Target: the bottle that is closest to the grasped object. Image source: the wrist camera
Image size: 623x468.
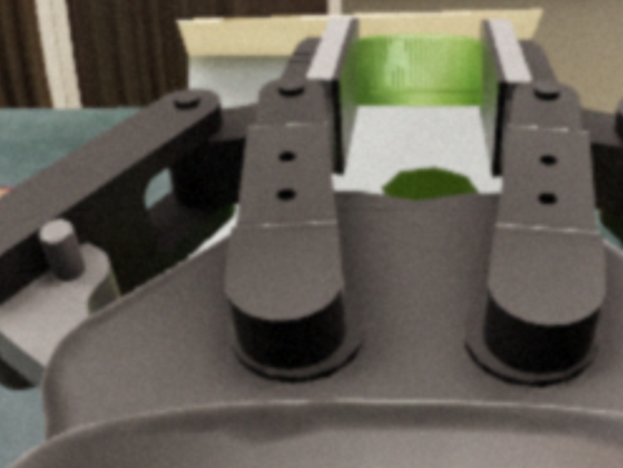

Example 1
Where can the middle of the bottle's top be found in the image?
(431, 191)
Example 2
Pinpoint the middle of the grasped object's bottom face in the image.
(418, 105)
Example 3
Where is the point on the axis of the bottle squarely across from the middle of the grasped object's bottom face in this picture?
(435, 106)
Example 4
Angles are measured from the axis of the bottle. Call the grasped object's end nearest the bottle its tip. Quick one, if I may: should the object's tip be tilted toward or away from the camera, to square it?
Away
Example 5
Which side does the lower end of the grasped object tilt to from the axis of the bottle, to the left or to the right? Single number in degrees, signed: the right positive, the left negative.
+2
